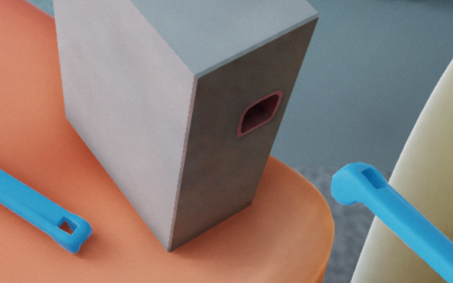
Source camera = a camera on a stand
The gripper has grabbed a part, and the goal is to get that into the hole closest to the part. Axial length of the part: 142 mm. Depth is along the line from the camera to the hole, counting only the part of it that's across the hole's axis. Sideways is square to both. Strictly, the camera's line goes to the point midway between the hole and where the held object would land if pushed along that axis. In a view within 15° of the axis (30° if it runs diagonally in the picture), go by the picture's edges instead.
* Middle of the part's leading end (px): (344, 171)
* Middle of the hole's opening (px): (259, 113)
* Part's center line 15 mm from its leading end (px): (400, 228)
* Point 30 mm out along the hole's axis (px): (352, 217)
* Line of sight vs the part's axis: 68°
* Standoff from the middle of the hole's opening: 24.6 mm
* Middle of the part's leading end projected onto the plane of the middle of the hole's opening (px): (262, 81)
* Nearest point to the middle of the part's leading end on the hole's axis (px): (334, 198)
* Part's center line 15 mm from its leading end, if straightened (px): (399, 232)
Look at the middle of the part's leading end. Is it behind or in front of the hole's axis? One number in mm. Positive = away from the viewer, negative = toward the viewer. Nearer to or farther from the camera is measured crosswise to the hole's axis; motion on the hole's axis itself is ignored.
-10.6
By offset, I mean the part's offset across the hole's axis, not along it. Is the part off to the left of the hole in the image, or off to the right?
It's off to the right.
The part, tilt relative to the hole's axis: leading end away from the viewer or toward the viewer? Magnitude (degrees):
Away, 7°
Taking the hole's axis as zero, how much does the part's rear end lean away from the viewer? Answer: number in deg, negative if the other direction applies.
-7
